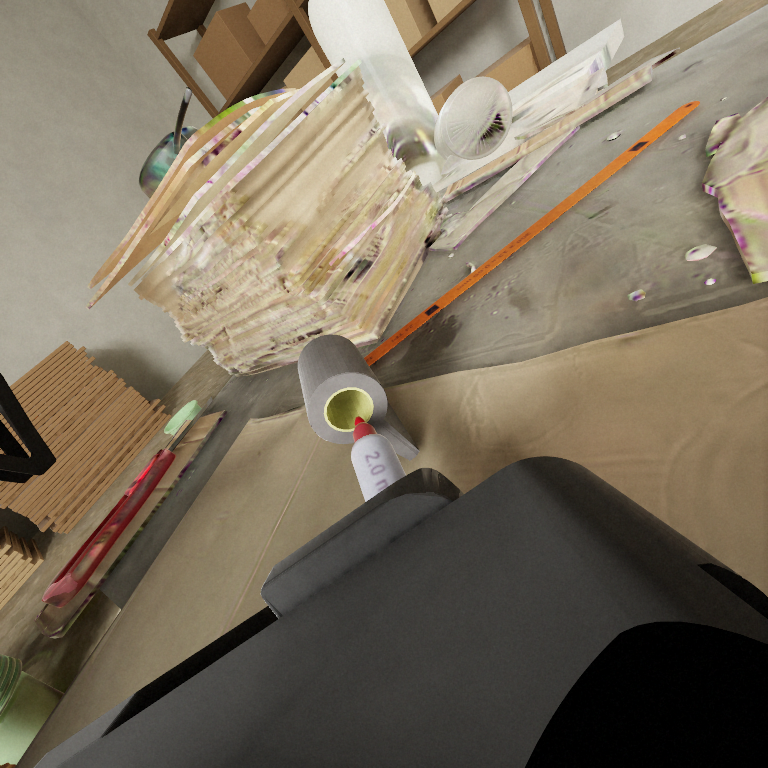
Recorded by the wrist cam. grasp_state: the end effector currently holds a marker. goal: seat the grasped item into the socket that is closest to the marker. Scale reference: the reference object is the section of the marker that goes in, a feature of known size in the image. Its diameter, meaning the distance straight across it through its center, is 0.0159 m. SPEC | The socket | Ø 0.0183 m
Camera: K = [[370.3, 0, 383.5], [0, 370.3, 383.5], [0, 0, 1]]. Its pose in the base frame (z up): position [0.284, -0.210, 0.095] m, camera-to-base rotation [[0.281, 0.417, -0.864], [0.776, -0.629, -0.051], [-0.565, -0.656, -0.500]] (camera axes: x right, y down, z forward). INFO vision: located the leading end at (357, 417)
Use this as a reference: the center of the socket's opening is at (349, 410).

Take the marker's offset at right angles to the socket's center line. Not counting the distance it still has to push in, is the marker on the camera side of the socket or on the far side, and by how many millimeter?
On the far side, 4.9 mm.
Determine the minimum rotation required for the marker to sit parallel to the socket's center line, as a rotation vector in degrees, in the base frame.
[0, -11, 5]
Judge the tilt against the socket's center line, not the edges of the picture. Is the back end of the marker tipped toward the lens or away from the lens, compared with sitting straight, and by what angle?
Away from the lens, 12.1°
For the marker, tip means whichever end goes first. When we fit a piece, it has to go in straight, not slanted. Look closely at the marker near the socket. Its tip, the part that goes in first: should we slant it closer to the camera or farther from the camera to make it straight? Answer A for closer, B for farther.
B
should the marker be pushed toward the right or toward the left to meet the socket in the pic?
toward the left
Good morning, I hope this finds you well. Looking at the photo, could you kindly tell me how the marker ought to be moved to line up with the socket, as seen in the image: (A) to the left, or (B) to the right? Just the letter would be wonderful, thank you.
A
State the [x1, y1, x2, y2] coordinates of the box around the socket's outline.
[326, 389, 370, 429]
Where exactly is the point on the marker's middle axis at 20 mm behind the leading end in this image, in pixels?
(371, 453)
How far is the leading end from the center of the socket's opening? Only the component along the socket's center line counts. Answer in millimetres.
0.3 mm
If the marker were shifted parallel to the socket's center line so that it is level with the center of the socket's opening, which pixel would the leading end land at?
(357, 417)
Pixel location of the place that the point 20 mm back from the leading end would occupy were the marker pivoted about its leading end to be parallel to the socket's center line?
(369, 444)
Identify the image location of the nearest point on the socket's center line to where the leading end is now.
(349, 410)
